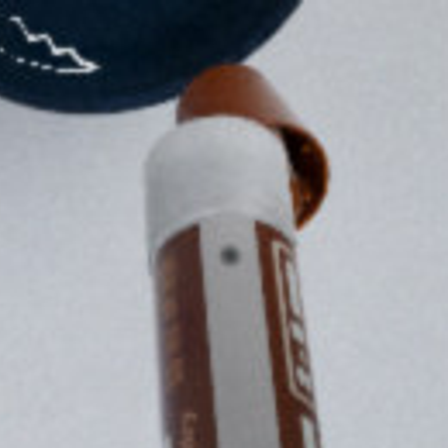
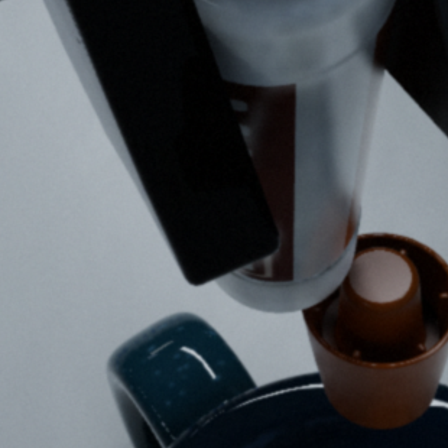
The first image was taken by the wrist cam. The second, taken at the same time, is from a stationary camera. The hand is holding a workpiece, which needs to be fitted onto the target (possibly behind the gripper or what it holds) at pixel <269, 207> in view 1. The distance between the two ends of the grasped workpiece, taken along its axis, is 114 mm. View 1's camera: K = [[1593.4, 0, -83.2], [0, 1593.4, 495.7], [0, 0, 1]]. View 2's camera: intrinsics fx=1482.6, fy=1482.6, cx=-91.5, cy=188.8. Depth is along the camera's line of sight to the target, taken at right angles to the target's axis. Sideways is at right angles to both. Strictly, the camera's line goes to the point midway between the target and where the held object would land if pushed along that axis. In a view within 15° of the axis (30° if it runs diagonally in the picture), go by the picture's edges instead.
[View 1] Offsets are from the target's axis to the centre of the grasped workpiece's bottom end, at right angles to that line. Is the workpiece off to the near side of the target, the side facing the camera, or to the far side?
near
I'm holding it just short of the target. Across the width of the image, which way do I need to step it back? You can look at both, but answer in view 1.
To the right.
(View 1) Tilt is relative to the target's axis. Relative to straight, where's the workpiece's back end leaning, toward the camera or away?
It's leaning away from the camera.
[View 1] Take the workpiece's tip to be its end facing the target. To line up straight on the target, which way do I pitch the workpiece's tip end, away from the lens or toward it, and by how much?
Away from the lens, 12°
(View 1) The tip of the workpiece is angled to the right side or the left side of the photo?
It is angled to the right side.
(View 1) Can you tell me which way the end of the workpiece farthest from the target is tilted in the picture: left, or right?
Left
